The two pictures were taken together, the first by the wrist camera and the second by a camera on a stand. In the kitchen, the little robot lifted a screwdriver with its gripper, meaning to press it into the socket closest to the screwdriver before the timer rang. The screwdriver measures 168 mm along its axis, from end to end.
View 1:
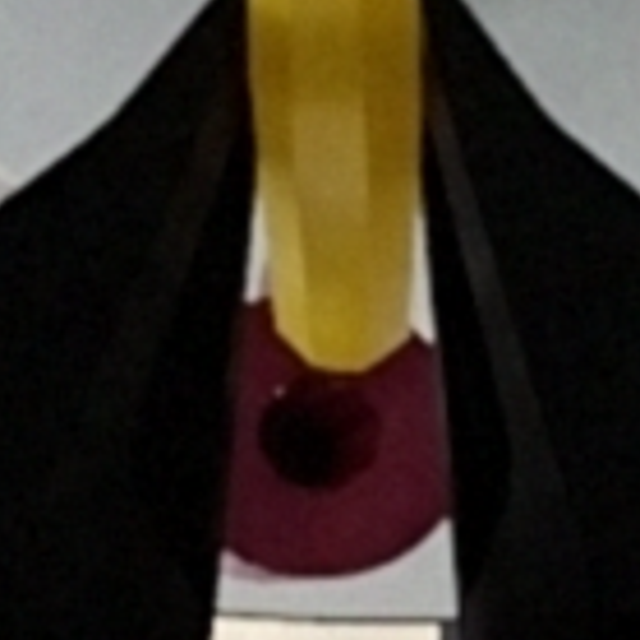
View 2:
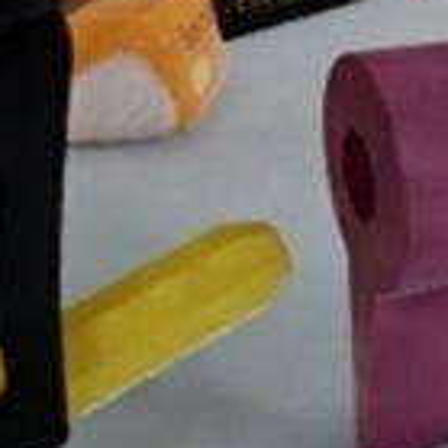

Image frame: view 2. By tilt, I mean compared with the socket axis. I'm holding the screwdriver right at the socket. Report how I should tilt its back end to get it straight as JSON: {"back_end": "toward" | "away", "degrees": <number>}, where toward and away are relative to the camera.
{"back_end": "away", "degrees": 8}

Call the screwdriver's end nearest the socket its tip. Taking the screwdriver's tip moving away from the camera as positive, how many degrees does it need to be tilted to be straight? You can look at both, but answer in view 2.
-8°

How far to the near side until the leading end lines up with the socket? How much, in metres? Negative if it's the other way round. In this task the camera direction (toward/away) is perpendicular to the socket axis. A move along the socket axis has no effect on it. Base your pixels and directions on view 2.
0.005

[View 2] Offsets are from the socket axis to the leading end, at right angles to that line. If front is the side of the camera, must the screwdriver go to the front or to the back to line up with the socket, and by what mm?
To the front, 5 mm.

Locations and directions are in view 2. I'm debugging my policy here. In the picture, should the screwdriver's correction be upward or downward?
Upward

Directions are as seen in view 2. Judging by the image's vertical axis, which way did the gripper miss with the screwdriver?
Down

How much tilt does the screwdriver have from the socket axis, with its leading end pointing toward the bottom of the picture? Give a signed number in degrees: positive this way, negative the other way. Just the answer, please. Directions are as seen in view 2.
-19

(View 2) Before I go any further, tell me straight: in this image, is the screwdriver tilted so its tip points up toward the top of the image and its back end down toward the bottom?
Yes
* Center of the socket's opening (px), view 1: (320, 431)
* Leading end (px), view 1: (346, 337)
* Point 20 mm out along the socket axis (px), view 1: (353, 411)
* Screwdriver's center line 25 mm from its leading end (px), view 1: (343, 249)
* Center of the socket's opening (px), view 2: (357, 176)
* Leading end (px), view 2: (277, 246)
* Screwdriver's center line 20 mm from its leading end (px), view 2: (192, 295)
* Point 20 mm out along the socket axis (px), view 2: (260, 192)
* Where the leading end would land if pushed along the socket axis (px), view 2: (361, 230)
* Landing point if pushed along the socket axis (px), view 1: (318, 363)

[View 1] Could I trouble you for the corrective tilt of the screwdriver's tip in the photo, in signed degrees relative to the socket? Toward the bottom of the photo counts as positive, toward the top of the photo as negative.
-14°

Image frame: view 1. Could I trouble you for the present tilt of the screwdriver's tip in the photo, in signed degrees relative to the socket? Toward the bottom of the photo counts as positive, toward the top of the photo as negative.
+14°

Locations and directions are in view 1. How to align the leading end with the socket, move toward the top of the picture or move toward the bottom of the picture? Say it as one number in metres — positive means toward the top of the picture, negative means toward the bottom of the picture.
-0.012

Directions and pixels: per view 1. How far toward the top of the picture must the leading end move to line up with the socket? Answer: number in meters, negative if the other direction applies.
-0.012
